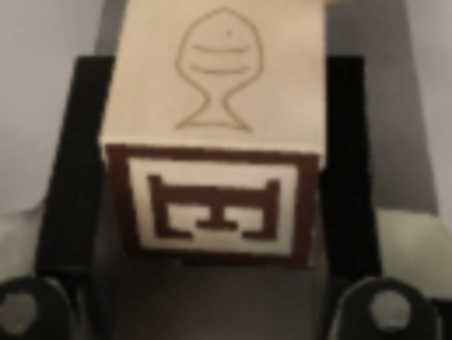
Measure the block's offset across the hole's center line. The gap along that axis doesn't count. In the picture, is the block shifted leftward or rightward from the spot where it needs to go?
It's shifted leftward.

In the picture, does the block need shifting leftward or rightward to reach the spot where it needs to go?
It needs shifting rightward.

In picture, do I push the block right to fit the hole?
Yes
